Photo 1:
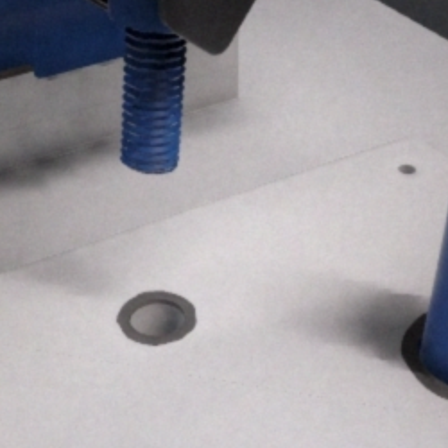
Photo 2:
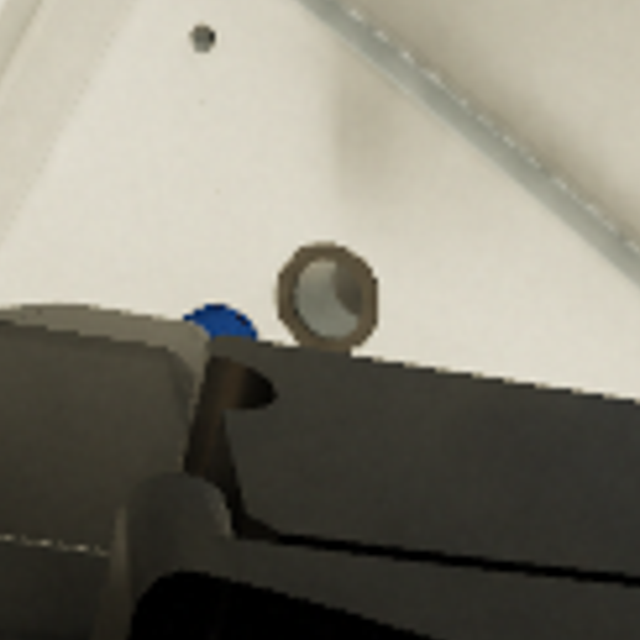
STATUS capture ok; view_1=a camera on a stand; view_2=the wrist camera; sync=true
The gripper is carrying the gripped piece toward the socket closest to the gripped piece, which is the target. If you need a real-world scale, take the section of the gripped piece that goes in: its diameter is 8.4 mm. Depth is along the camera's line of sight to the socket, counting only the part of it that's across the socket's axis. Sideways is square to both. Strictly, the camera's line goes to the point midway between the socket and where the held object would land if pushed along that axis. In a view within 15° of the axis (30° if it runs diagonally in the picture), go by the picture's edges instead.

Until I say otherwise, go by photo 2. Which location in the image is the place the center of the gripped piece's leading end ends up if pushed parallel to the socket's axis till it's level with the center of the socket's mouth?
(349, 291)
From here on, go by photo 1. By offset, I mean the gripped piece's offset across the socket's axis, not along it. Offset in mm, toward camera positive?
-3 mm
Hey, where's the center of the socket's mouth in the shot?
(157, 317)
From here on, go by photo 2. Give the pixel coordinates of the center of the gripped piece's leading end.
(220, 345)
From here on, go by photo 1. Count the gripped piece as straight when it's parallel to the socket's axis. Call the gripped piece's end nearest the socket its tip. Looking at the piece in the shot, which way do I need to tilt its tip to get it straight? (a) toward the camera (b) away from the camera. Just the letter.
b
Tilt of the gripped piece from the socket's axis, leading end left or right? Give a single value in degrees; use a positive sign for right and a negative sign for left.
-7
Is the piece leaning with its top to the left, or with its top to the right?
Top to the right
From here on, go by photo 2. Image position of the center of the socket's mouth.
(327, 300)
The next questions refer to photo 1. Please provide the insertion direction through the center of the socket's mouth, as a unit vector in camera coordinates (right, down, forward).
[0.02, 0.73, 0.68]
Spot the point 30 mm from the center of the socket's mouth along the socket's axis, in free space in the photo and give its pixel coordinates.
(147, 152)
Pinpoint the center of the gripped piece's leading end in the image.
(149, 163)
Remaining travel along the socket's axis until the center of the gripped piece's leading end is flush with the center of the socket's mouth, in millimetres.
26 mm
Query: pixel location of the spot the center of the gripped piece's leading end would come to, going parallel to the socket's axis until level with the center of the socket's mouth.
(158, 304)
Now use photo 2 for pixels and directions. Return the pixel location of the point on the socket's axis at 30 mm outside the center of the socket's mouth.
(175, 363)
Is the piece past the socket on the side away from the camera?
No
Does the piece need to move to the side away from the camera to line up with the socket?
Yes
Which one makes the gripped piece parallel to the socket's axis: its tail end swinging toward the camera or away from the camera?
Away
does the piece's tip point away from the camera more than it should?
yes
